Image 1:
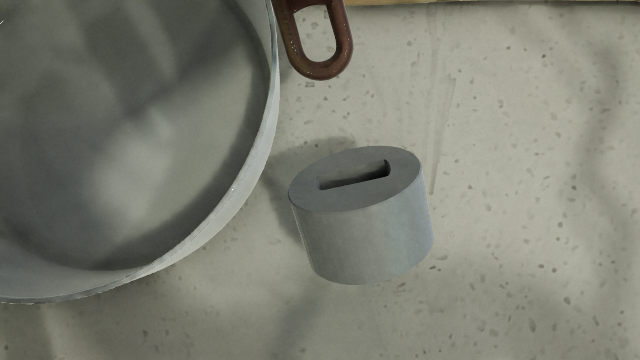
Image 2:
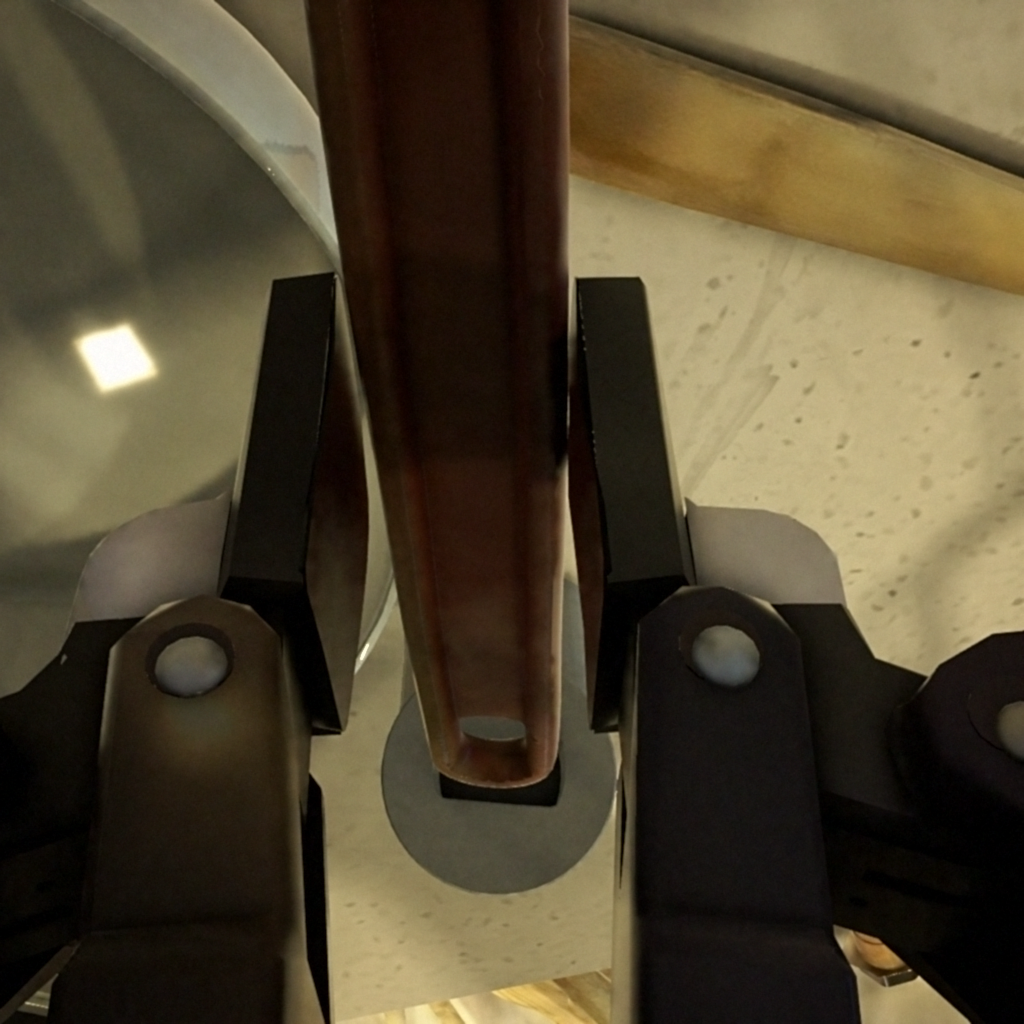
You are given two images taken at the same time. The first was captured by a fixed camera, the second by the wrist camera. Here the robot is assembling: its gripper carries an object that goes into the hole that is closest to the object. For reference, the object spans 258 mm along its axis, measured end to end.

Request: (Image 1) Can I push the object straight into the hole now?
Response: No. Tilt the object's rear end 16.6° closer to the camera, pivoting on its leading end. Move the object 2 mm farther from the camera. Then push it straight in.
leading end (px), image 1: [328, 79]
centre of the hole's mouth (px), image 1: [353, 175]
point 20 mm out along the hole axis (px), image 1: [339, 121]
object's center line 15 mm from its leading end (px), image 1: [315, 30]
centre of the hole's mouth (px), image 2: [499, 772]
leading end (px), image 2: [495, 769]
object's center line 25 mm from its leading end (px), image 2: [491, 708]
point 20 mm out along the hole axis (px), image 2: [497, 763]
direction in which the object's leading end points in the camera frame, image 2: [0.01, 0.55, 0.84]
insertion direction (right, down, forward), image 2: [0.00, 0.29, 0.96]
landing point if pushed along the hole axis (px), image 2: [497, 784]
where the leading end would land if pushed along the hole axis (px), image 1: [353, 178]
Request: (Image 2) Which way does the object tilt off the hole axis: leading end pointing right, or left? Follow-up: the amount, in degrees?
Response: 0.8° right
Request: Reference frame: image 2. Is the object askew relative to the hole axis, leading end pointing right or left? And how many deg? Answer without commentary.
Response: 0.8° right
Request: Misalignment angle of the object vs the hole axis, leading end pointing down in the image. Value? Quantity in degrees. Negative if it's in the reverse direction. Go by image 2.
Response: 16.6
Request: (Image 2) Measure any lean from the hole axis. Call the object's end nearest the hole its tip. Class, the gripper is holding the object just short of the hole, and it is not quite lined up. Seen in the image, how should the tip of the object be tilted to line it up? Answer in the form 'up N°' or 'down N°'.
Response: up 16.6°
